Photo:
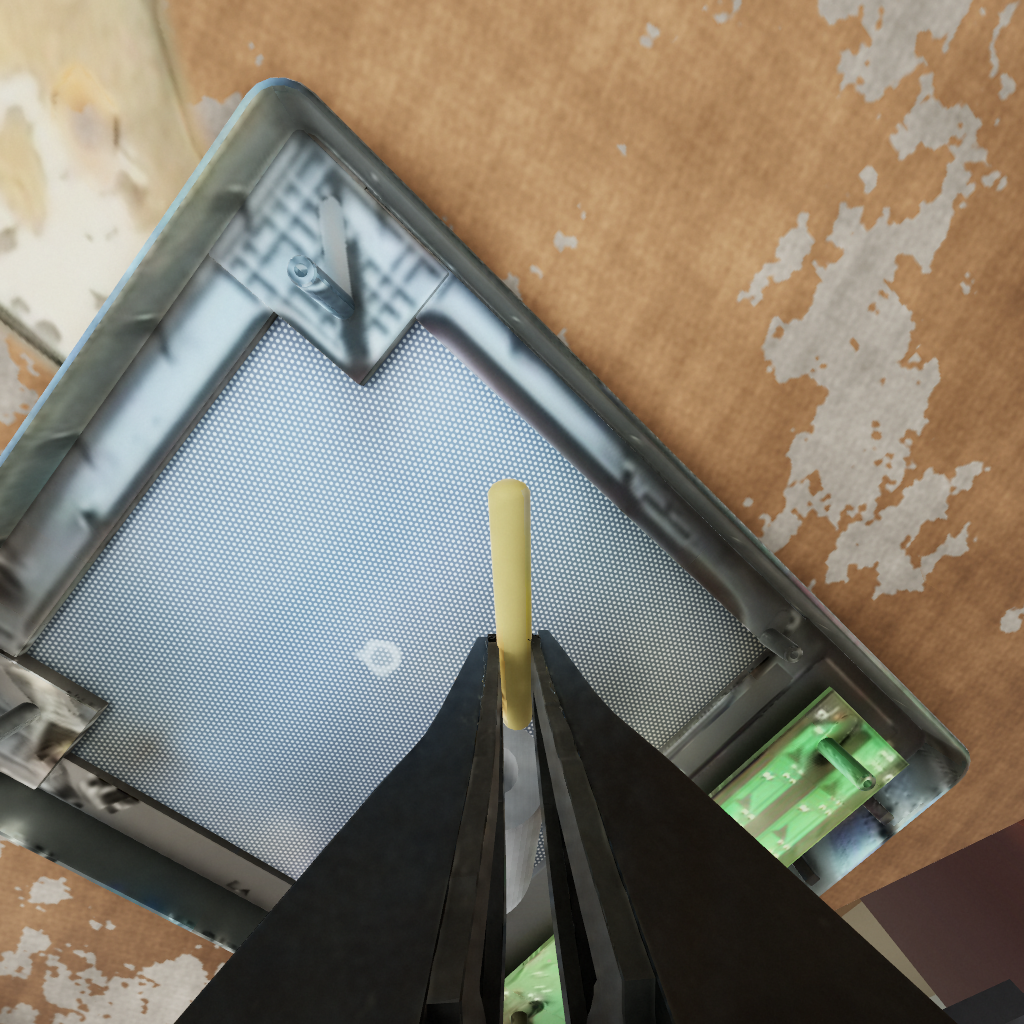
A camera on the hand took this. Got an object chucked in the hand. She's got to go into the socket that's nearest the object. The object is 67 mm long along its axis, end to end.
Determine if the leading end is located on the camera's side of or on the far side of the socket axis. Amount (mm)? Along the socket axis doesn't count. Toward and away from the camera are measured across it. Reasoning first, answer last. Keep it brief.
Leading end at (517, 720), socket at (495, 768)
Gap along the axis ≈ 15.7 mm
Pushed straight in, it lands at (513, 757)
Its miss has a component of 13.1 px away from the camera
Scale that way ≈ 3.72 px/mm
Offset = 13.1 / 3.72 = 3.5 mm
=> 3.5 mm to the far side
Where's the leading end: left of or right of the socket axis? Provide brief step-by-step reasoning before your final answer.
Leading end at (517, 720), socket at (495, 768)
Gap along the axis ≈ 15.7 mm
Pushed straight in, it lands at (513, 757)
Its miss has a component of 16.9 px right
Scale that way ≈ 3.62 px/mm
Offset = 16.9 / 3.62 = 4.7 mm
=> right
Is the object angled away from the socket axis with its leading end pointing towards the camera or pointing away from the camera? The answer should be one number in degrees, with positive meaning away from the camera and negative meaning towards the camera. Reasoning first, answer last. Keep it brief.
If it were straight, the object would be seen about 36° from end-on
It's seen about 35° from end-on
Its rear end leans 36 - 35 = 1° towards the camera, so its leading end points away from the camera
=> 1
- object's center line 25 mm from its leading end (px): (514, 650)
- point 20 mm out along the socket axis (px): (498, 719)
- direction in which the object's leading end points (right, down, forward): [0.03, 0.90, 0.44]
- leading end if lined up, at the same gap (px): (497, 731)
